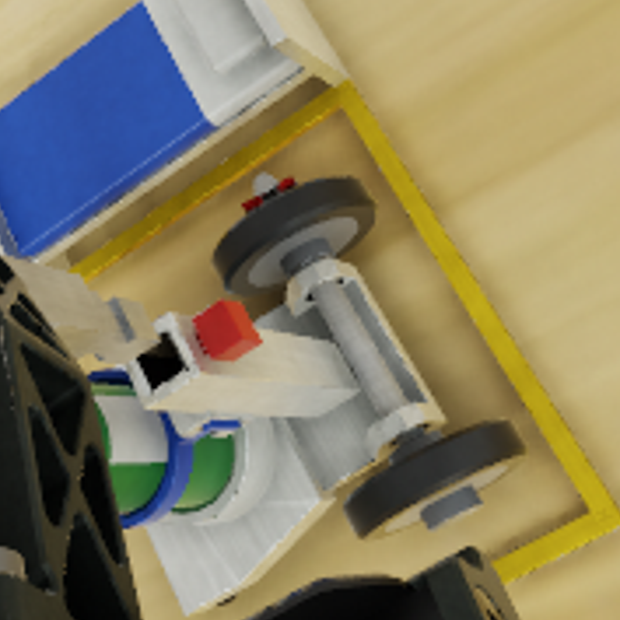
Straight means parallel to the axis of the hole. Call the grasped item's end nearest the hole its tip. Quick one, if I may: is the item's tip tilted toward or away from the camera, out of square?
Away

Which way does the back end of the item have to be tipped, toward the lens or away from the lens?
Away from the lens

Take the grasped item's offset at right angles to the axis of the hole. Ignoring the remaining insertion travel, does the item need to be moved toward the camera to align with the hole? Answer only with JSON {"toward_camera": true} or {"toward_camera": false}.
{"toward_camera": false}

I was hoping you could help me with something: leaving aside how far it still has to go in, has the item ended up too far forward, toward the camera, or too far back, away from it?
forward

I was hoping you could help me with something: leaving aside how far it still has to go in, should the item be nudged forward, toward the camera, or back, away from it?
back

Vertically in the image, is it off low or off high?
High

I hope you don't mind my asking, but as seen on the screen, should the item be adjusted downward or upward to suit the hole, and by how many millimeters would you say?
Downward, 5 mm
